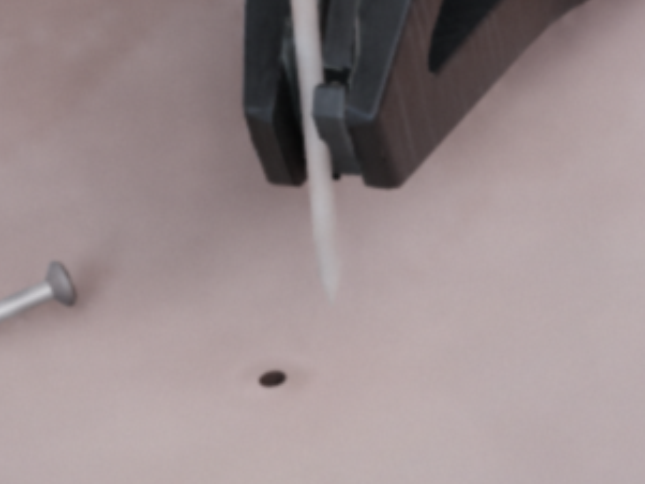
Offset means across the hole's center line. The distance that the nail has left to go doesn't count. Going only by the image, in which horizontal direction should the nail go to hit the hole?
Leftward

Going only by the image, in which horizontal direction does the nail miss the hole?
Rightward

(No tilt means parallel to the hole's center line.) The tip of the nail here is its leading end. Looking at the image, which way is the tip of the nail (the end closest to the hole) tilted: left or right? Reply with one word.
left

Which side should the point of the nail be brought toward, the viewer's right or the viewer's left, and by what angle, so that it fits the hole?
The viewer's right, 5°

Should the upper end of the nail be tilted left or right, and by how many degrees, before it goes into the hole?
Left, 5 degrees

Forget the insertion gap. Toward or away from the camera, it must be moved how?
Away from the camera
